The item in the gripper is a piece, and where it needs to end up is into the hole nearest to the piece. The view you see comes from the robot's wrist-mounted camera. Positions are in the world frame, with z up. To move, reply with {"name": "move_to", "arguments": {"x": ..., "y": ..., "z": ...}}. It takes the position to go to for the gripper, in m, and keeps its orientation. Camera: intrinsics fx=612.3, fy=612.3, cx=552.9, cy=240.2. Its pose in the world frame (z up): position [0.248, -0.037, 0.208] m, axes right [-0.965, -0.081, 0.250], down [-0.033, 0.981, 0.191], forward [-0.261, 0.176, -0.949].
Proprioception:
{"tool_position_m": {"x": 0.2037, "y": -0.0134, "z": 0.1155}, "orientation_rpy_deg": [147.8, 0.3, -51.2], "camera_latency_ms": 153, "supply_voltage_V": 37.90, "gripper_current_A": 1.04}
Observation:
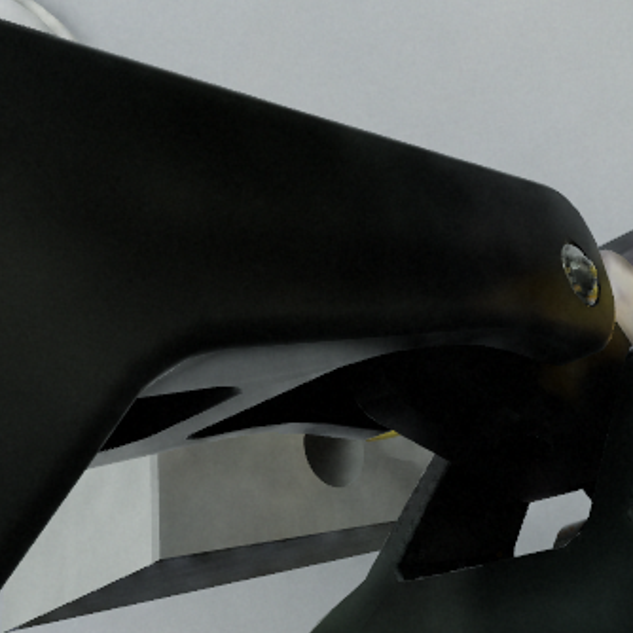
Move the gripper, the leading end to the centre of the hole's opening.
{"name": "move_to", "arguments": {"x": 0.2096, "y": -0.0112, "z": 0.1170}}
